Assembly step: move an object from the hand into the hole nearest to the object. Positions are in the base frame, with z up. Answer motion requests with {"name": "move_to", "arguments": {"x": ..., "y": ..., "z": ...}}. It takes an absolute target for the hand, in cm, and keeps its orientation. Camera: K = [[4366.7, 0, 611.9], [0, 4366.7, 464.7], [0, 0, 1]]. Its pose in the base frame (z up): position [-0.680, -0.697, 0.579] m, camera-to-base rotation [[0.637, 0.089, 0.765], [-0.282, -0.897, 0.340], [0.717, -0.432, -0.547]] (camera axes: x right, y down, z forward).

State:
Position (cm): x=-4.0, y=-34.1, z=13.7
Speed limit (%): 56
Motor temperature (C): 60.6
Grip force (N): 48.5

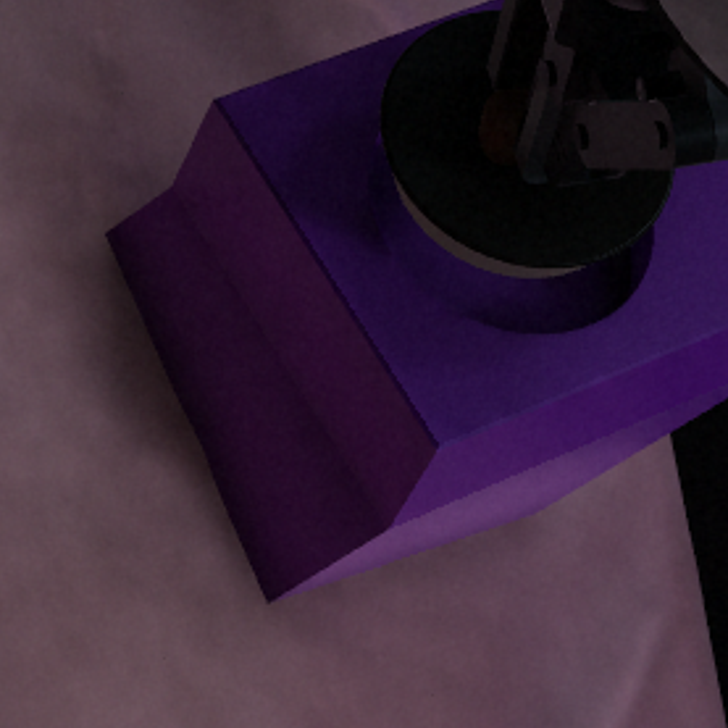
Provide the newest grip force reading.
48.5 N
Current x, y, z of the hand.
x=-4.0, y=-34.1, z=13.7
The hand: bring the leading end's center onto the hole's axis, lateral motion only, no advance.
{"name": "move_to", "arguments": {"x": -3.6, "y": -34.1, "z": 13.9}}
